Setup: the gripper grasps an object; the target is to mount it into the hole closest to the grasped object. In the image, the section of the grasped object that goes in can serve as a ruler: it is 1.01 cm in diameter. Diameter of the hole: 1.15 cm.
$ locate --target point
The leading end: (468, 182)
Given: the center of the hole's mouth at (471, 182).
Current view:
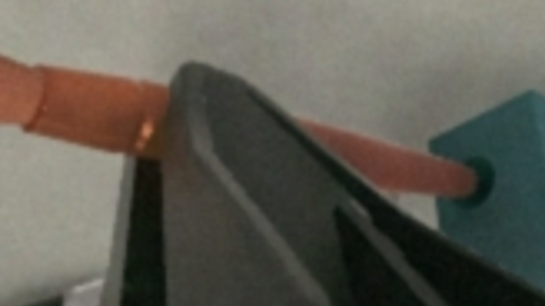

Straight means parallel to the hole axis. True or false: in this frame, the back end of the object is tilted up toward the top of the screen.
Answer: False

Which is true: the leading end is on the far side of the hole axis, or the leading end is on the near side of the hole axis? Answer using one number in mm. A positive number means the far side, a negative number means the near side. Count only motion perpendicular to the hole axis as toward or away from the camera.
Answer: 0.1
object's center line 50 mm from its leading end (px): (276, 145)
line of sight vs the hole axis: 41°
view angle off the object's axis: 40°
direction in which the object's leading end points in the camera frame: [0.74, 0.17, 0.65]
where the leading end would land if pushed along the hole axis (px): (470, 184)
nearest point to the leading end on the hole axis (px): (469, 181)
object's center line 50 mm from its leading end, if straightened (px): (292, 90)
